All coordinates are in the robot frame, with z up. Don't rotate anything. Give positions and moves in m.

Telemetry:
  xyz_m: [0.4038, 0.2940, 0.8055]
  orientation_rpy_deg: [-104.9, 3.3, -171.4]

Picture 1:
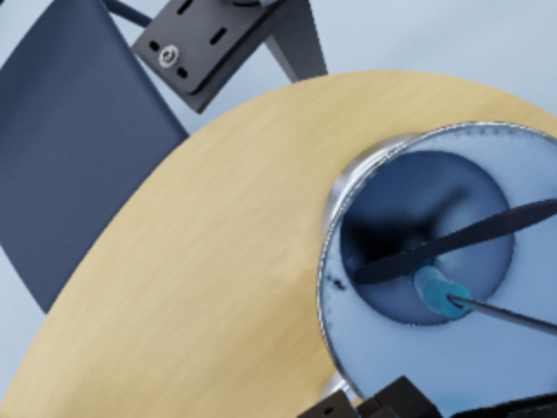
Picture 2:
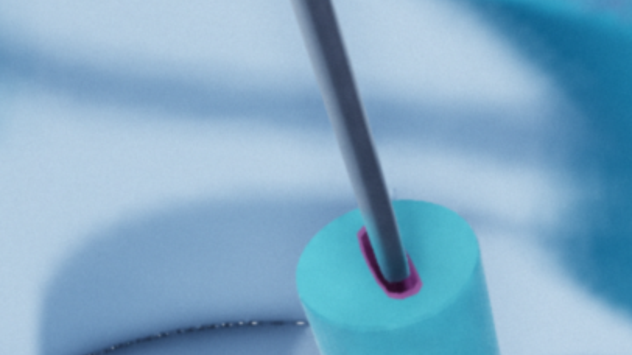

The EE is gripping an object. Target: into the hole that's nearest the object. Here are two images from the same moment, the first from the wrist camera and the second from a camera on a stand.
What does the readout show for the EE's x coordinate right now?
0.4038 m
